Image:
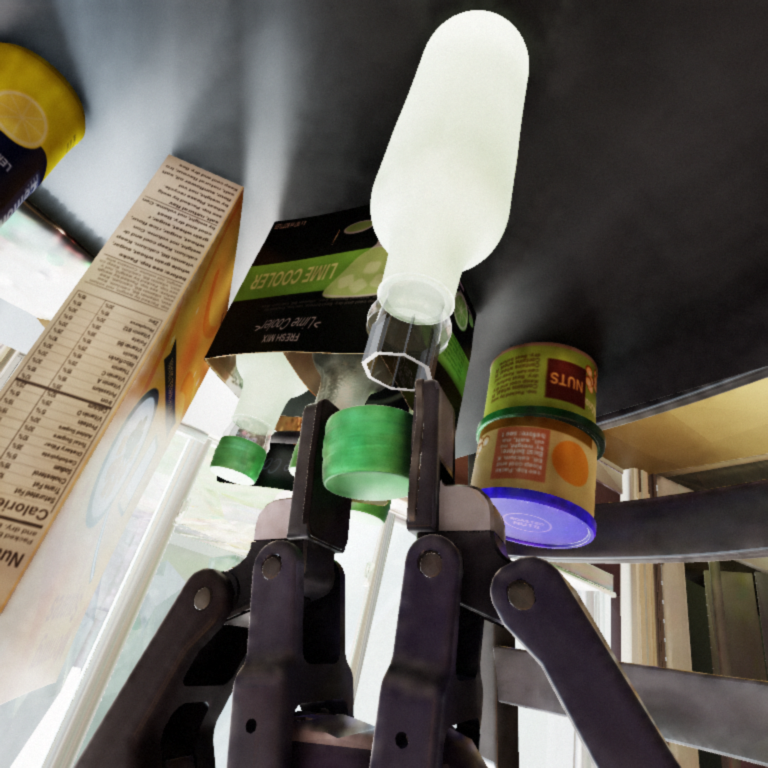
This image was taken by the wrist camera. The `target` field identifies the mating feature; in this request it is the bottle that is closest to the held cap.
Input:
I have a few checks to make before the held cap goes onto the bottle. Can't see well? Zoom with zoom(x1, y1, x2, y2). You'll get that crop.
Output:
zoom(280, 340, 490, 550)
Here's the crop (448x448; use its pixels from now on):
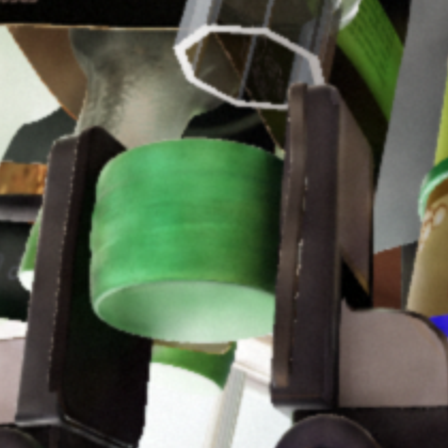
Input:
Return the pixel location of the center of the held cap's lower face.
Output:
(200, 180)
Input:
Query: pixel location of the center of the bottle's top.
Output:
(249, 69)
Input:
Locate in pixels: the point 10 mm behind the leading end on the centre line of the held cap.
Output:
(197, 254)
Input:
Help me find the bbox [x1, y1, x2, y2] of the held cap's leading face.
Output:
[98, 133, 302, 219]
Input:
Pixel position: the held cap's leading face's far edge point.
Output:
(191, 220)
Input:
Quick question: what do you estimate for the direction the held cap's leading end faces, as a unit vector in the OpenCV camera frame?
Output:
[0.02, -0.87, 0.50]
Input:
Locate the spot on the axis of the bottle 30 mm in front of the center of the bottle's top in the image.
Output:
(196, 277)
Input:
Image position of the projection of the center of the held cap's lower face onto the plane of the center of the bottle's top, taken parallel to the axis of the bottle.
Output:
(230, 66)
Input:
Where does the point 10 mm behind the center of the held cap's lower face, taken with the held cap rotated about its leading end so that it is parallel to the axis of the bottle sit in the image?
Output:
(181, 252)
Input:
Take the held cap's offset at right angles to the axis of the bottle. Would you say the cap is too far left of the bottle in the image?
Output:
Yes
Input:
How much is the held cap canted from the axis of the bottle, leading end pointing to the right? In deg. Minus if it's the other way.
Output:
-12
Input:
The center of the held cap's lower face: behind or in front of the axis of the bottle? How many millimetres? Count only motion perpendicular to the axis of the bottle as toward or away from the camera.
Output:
behind, 1 mm
